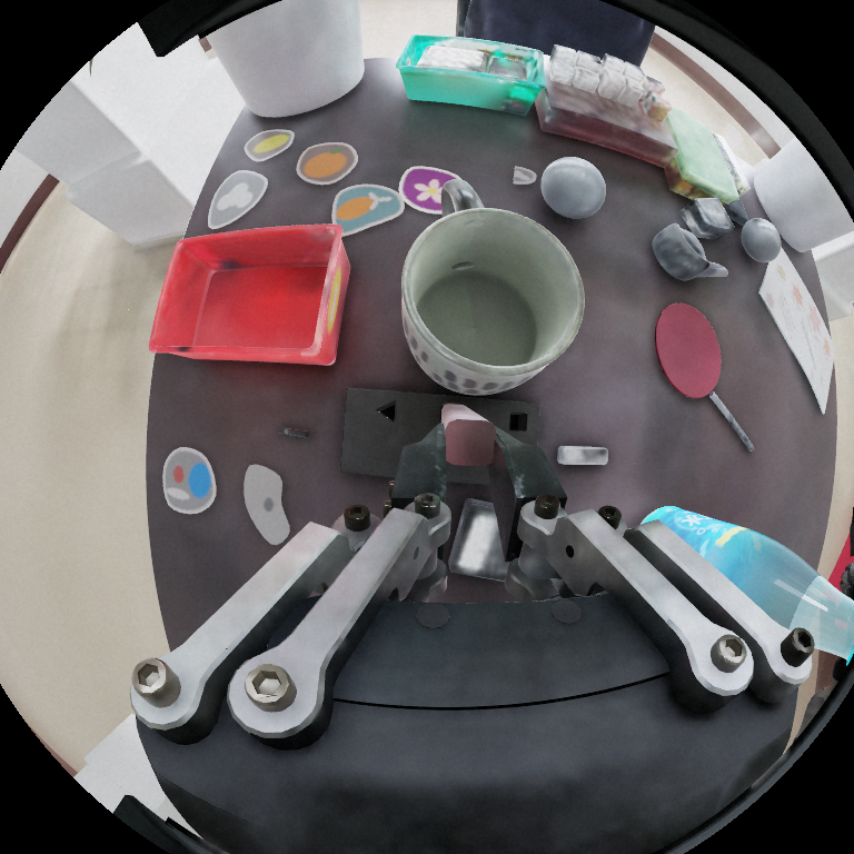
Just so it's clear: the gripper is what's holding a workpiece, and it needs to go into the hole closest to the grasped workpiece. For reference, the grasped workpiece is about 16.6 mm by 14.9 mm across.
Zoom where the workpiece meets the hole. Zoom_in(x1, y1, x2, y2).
zoom_in(400, 340, 520, 460)
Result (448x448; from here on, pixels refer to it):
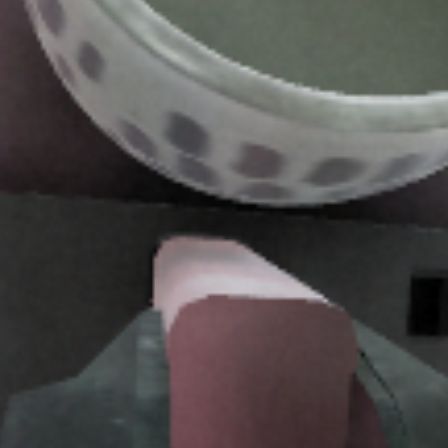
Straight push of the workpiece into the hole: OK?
No. Tilt the workpiece's rear end 2.3° right and 7.1° toward the top of the picture, pivoting on its leading end. Then push it straight in.
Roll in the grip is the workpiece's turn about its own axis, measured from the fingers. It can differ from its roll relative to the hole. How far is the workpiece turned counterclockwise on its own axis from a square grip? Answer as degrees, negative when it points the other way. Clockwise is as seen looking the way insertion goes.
-1.0
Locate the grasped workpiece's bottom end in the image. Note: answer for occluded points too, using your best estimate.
(201, 281)
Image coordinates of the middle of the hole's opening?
(202, 282)
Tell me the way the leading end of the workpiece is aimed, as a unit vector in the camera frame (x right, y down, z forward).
[0.03, -0.11, 0.99]
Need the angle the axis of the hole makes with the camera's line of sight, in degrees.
5.6
